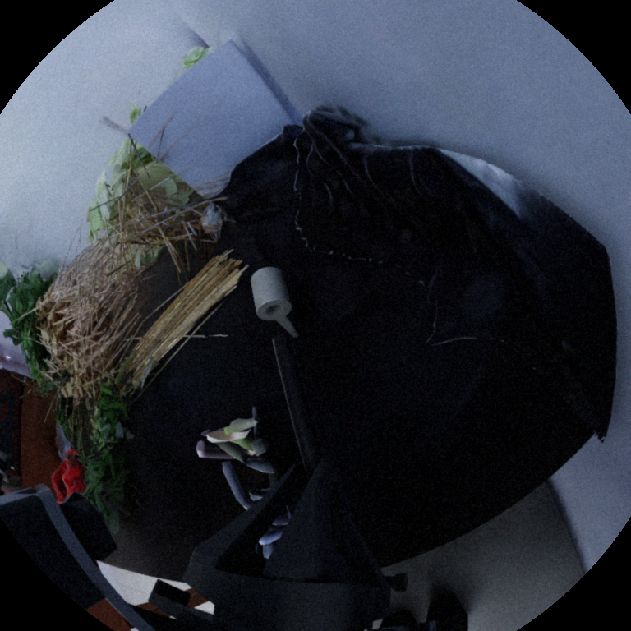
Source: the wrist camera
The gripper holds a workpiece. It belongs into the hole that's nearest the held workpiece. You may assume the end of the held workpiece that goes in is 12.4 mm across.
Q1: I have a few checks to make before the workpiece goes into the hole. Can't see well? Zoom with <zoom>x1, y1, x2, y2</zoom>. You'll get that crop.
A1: <zoom>230, 240, 380, 390</zoom>
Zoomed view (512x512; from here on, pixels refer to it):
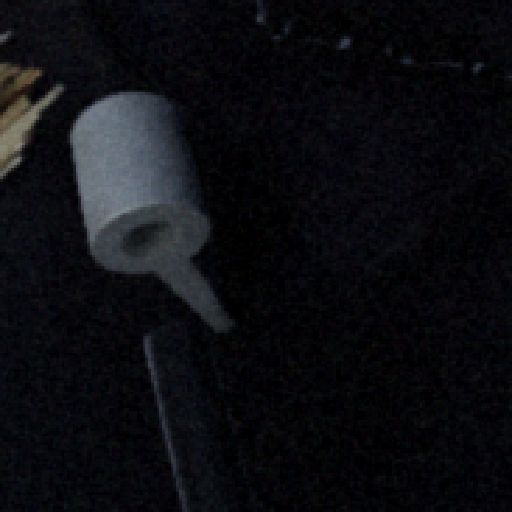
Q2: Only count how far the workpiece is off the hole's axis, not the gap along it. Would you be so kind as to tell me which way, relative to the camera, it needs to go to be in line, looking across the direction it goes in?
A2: Away from the camera
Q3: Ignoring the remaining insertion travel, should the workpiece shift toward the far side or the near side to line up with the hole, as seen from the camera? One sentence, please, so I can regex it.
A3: It should shift toward the far side.
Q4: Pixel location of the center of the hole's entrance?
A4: (151, 240)
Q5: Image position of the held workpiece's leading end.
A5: (175, 334)
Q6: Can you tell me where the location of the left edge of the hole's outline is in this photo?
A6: (120, 247)
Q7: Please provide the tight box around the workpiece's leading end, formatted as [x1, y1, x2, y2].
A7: [144, 318, 206, 349]
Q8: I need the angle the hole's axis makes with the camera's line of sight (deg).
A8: 57
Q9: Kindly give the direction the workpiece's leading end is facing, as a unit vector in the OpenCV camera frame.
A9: [-0.27, -0.82, 0.50]
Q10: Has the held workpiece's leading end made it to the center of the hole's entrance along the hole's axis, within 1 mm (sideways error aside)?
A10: no
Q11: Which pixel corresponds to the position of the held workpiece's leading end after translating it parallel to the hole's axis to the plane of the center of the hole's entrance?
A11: (151, 234)
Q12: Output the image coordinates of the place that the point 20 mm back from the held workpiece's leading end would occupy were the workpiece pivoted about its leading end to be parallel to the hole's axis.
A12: (199, 428)
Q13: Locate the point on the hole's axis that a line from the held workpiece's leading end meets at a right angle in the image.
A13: (175, 339)
